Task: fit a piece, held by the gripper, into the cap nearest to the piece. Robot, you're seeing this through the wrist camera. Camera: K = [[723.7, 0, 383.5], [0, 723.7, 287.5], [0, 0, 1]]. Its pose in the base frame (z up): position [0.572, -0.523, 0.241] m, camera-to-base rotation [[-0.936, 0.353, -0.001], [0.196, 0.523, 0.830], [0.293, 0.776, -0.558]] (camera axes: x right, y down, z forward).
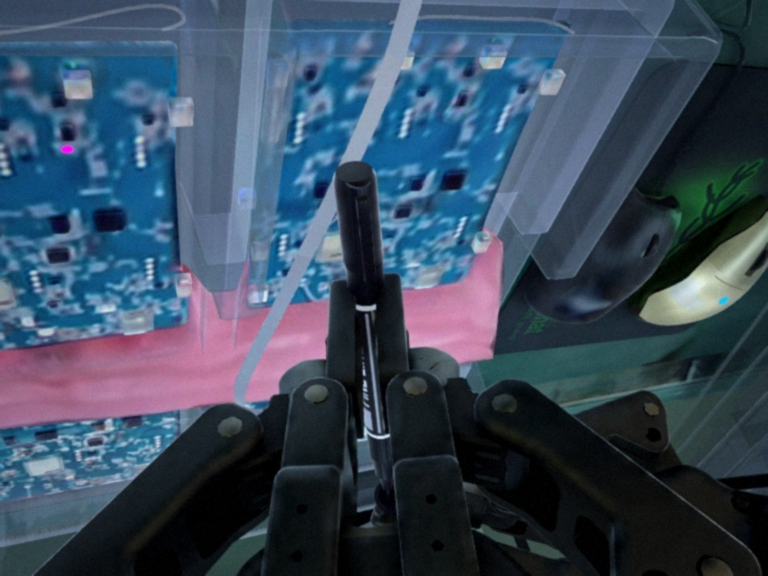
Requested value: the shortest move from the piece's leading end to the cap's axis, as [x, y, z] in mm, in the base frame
[-0.4, 0.1, 0.2]
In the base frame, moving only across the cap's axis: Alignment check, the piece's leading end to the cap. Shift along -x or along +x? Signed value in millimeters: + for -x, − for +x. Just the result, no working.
0
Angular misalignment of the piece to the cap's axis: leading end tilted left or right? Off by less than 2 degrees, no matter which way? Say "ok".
ok
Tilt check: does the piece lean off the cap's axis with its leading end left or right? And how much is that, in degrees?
right, 0.5 degrees
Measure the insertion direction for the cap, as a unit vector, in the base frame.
[0.16, 0.99, -0.03]
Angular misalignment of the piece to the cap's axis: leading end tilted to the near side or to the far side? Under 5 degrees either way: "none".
near side
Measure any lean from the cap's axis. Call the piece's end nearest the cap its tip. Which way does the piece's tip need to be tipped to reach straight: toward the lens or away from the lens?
Away from the lens, by 14.1°.
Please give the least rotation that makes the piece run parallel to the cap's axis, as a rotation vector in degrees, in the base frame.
[-14, 2, 3]
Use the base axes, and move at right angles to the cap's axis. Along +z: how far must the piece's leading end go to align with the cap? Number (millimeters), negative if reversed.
0
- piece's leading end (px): (388, 494)
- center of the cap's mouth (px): (389, 494)
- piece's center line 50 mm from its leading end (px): (379, 405)
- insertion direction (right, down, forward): [0.03, 0.55, 0.84]
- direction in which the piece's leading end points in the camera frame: [0.06, 0.73, 0.68]
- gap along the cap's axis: 1 mm
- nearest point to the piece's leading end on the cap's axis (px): (389, 494)
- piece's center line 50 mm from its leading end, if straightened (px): (383, 441)
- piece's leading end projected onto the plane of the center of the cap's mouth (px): (388, 494)
